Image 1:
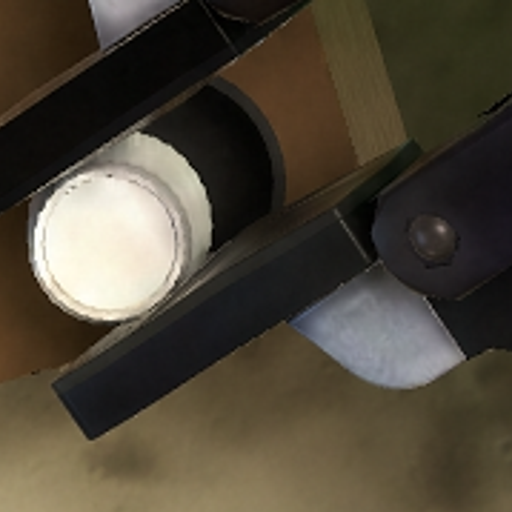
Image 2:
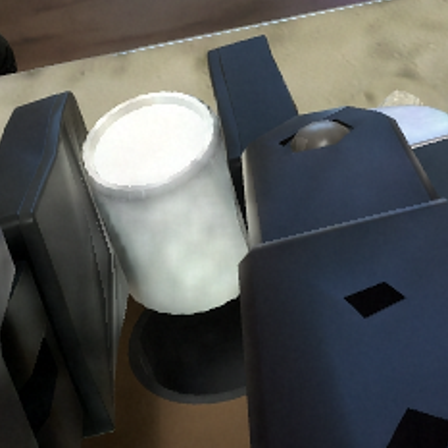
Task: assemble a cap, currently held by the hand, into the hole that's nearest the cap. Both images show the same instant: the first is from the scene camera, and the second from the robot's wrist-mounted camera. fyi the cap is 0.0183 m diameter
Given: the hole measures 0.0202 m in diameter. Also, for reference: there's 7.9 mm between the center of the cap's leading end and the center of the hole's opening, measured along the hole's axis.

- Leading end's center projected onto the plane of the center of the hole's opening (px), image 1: (138, 206)
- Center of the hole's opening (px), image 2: (220, 327)
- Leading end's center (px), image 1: (120, 223)
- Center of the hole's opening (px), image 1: (174, 178)
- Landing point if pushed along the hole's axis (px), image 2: (213, 301)
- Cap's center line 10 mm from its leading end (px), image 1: (114, 233)
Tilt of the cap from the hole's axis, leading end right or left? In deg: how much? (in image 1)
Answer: 9° left
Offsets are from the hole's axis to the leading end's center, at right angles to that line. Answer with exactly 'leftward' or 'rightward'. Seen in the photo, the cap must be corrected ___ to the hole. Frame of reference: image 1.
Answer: rightward
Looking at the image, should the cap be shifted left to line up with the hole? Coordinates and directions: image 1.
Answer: No
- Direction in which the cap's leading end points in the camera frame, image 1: [0.13, -0.18, 0.98]
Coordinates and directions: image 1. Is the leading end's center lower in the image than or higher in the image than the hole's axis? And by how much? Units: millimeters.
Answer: 3 mm lower
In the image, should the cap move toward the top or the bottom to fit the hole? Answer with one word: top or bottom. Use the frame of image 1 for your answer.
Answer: top
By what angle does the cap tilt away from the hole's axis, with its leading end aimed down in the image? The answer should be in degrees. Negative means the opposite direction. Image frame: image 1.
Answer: 7
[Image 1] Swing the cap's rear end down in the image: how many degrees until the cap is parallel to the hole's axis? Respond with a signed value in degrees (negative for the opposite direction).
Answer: 7
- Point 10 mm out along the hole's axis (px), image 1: (152, 199)
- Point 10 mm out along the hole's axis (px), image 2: (197, 264)
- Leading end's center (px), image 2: (195, 252)
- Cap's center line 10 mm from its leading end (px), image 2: (172, 197)
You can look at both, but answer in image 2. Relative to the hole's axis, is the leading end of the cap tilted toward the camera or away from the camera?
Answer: Away
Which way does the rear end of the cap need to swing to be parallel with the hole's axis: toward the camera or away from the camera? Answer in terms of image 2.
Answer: Away
